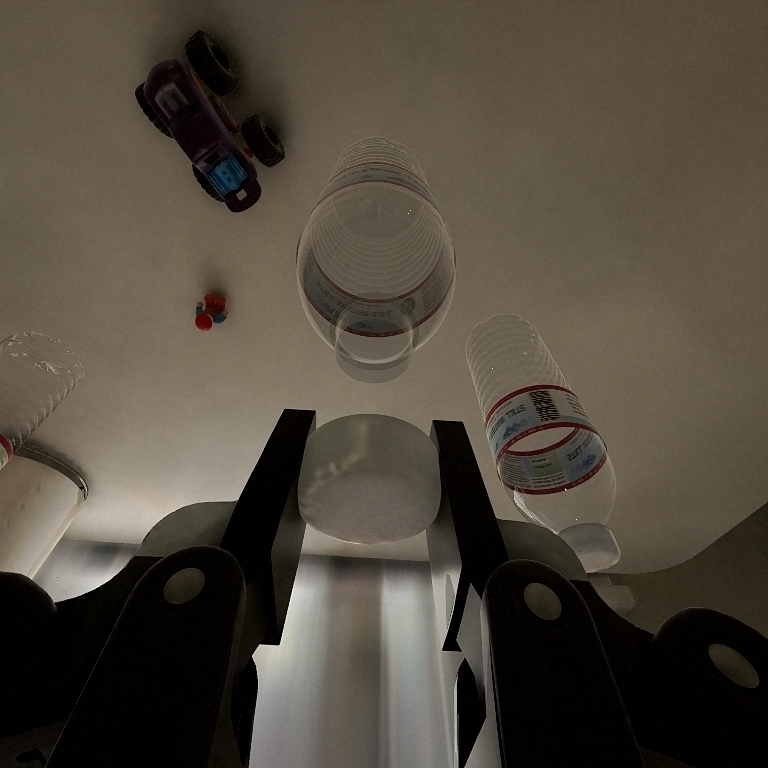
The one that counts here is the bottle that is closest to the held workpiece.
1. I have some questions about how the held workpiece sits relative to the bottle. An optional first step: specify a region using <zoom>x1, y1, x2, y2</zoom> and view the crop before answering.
<zoom>230, 330, 520, 620</zoom>
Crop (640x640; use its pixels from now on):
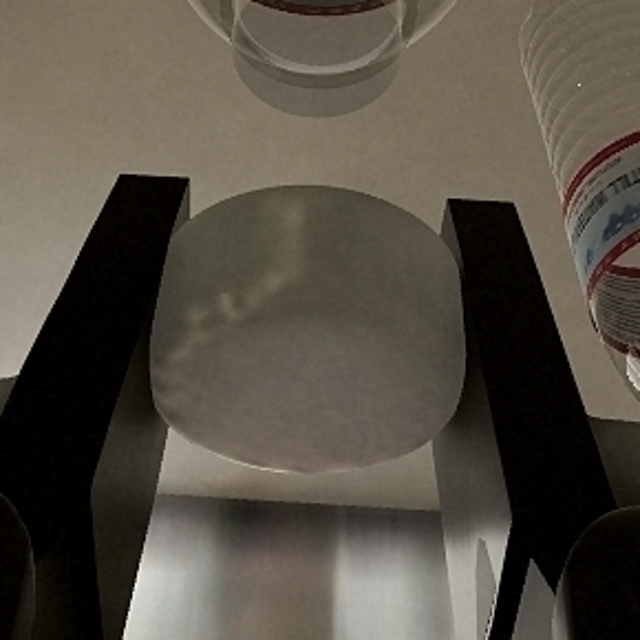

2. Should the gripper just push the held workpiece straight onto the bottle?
Yes. It's lined up and straight, so guide it straight on.
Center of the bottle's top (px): [317, 51]
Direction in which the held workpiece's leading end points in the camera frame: [0.02, -0.63, 0.77]
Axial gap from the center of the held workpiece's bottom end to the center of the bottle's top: 38.5 mm
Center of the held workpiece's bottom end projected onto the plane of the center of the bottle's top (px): [319, 55]
